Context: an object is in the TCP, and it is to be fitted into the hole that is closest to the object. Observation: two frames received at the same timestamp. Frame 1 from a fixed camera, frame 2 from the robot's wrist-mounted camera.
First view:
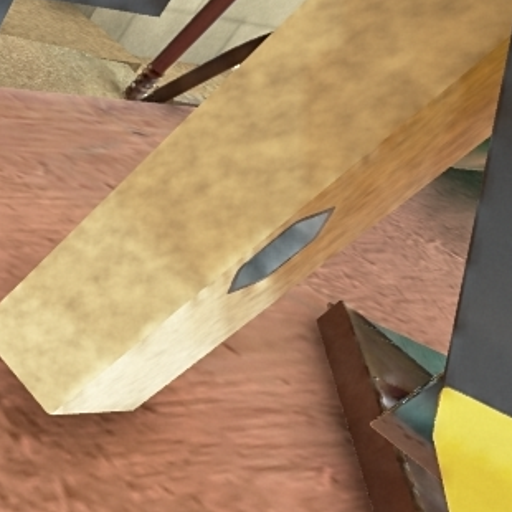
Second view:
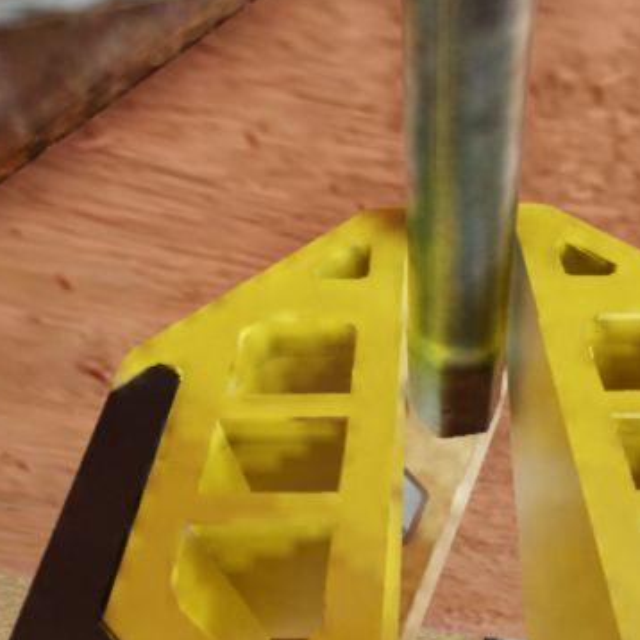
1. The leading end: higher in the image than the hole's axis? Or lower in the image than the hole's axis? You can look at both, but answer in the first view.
Lower
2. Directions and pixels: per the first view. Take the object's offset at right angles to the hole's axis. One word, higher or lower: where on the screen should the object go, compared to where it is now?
higher
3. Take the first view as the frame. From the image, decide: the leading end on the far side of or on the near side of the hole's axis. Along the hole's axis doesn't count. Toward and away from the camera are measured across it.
Near side
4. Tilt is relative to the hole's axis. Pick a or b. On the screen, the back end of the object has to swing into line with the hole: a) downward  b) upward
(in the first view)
a
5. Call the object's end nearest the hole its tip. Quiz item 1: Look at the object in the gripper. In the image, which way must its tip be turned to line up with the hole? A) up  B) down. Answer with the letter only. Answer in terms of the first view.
A
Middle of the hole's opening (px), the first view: (278, 252)
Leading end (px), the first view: (413, 392)
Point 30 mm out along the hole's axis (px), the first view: (468, 403)
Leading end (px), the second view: (454, 402)
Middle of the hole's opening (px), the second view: (367, 499)
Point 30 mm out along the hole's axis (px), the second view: (376, 373)
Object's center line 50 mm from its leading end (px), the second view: (465, 81)
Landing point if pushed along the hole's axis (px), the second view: (437, 508)
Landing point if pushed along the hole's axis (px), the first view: (247, 256)
